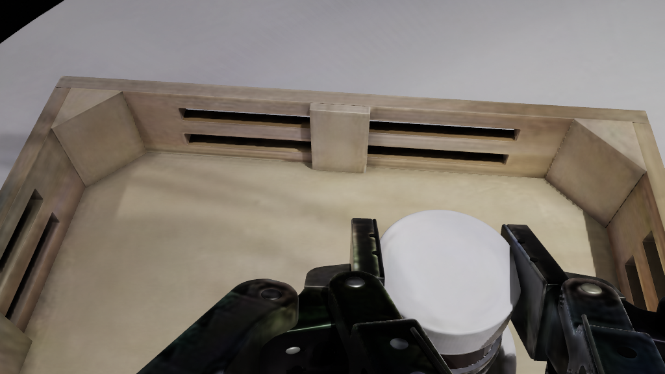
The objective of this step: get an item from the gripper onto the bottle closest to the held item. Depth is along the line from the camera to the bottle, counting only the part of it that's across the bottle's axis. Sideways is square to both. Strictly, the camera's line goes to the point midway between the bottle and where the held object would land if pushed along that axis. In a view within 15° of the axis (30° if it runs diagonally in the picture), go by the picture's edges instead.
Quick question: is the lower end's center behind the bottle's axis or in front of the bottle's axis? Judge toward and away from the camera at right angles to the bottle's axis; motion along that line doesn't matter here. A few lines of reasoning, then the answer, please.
Lower end at x=440, y=288, bottle at x=444, y=316
Gap along the axis ≈ 12.1 mm
Pushed straight on, it lands at x=434, y=306
Its miss has a component of 5.6 px away from the viewer
Scale that way ≈ 3.05 px/mm
Offset = 5.6 / 3.05 = 1.8 mm
=> behind
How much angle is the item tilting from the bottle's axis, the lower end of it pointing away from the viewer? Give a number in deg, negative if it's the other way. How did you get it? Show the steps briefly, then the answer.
Lower end at x=440, y=288
10 mm back along its center line: x=446, y=268
If it were straight, that would be at x=446, y=271
The difference has a component of 2.8 px away from the viewer
At about 3.23 px/mm, that's 2.8 / 3.23 = 0.9 mm
Its tail end leans asin(0.9 / 10) = 5° that way, so its lower end points toward the viewer
=> -5
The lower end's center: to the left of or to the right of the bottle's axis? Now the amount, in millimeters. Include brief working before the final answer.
Lower end at x=440, y=288, bottle at x=444, y=316
Gap along the axis ≈ 12.1 mm
Pushed straight on, it lands at x=434, y=306
Its miss has a component of 12.2 px to the left
Scale that way ≈ 3.46 px/mm
Offset = 12.2 / 3.46 = 3.5 mm
=> left, 3.5 mm
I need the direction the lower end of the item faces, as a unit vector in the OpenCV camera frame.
[-0.02, 0.66, 0.75]
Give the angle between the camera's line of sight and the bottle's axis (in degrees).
26 degrees
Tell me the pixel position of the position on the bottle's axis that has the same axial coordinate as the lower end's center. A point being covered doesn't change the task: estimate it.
x=450, y=298
